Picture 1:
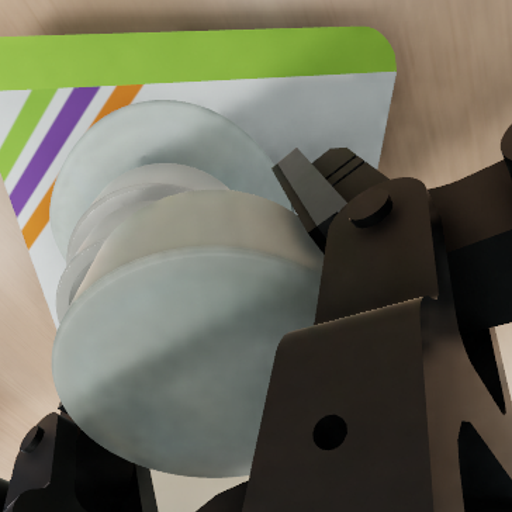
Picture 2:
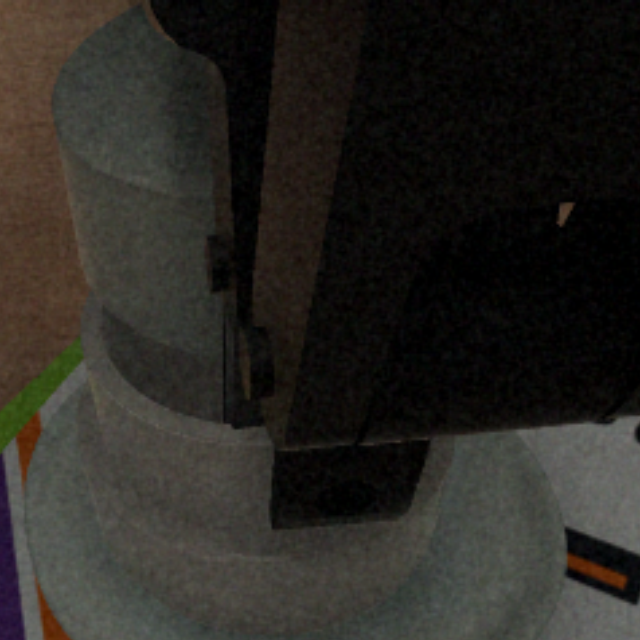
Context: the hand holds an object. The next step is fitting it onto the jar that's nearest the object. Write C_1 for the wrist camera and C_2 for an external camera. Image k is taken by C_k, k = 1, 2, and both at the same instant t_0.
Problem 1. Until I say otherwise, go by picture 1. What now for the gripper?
Move the object 13.0 mm to the left and 6.7 mm further from the camera. Then guide it straight on.
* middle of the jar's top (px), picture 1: (153, 322)
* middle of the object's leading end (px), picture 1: (214, 311)
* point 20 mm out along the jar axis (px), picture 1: (137, 387)
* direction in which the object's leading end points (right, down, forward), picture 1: [0.00, -0.58, 0.81]
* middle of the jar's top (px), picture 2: (251, 306)
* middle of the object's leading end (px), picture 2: (275, 222)
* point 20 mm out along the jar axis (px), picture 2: (248, 168)
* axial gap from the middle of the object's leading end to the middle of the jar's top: 1.9 mm
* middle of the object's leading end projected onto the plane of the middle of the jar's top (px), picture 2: (275, 233)
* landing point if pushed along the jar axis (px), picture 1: (214, 306)
